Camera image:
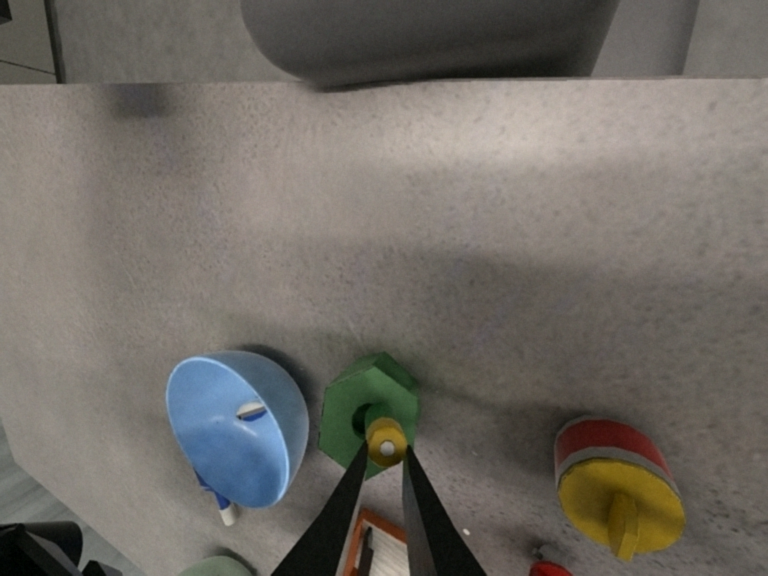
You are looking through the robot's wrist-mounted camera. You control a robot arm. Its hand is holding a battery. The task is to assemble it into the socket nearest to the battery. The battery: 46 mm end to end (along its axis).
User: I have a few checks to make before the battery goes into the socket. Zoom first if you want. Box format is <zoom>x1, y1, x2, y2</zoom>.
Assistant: <zoom>320, 350, 420, 450</zoom>
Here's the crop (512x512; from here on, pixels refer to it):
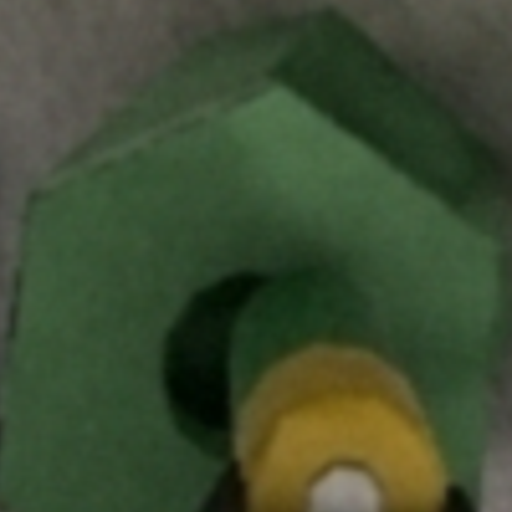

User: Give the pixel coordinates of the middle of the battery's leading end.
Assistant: (308, 347)

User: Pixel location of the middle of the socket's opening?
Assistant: (252, 368)

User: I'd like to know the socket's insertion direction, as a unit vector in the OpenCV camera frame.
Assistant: [-0.13, 0.22, 0.97]

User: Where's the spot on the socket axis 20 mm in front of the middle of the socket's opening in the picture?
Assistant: (270, 404)

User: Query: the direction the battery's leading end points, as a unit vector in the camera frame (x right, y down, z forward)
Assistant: [-0.07, 0.12, 0.99]

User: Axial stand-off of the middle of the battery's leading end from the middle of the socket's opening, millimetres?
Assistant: Hard to tell when looking along the axis: roughly 0 to 18 mm. A look from the side would help.

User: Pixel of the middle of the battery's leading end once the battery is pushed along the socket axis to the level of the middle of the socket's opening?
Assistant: (303, 340)

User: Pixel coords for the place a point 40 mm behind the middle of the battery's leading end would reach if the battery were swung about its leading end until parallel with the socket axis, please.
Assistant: (366, 426)

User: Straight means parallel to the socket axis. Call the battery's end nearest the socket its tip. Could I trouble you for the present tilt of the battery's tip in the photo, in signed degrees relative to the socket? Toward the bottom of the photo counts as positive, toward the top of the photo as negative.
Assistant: -6°

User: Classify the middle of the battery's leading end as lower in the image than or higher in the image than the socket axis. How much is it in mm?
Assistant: Higher, 2.7 mm

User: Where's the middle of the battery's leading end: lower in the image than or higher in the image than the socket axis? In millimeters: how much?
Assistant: Higher, 2.7 mm

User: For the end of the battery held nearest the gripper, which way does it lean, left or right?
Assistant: left

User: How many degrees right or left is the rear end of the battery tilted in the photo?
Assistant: 3° left.
